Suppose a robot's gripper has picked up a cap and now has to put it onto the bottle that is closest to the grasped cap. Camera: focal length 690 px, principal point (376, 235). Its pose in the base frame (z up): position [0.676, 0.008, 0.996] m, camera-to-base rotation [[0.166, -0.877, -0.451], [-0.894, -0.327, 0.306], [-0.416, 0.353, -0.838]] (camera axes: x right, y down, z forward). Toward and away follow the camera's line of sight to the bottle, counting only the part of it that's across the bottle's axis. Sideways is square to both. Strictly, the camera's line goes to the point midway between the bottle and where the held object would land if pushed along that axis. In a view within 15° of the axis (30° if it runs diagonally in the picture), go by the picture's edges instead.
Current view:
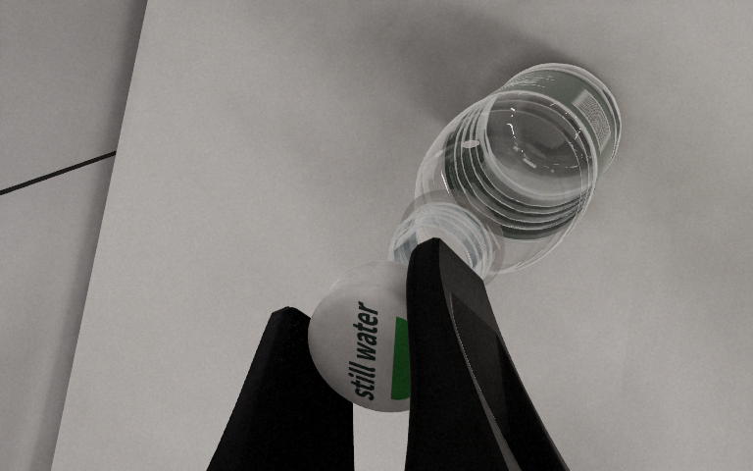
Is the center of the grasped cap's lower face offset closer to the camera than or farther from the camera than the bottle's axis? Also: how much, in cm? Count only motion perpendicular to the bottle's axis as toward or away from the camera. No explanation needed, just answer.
Closer, 0.48 cm
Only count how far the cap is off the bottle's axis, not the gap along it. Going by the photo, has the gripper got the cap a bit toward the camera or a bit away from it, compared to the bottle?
A bit toward the camera, 4.8 mm.
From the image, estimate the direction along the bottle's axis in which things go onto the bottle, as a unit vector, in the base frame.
[0.00, 0.00, -1.00]
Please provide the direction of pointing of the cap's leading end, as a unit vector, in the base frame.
[0.01, 0.11, -0.99]
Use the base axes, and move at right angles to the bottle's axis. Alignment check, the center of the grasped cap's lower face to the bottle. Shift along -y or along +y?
+y
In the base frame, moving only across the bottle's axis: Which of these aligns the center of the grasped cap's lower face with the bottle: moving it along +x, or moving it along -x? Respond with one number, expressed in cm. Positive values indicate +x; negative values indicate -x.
-0.33
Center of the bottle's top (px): (428, 266)
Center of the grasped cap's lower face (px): (391, 324)
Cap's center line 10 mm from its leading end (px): (377, 348)
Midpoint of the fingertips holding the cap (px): (373, 305)
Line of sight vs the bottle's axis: 32°
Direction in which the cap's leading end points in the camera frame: [0.32, -0.40, 0.86]
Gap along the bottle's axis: 3.64 cm
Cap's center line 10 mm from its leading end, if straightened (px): (372, 346)
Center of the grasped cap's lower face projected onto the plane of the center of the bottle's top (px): (445, 261)
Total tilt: 6°
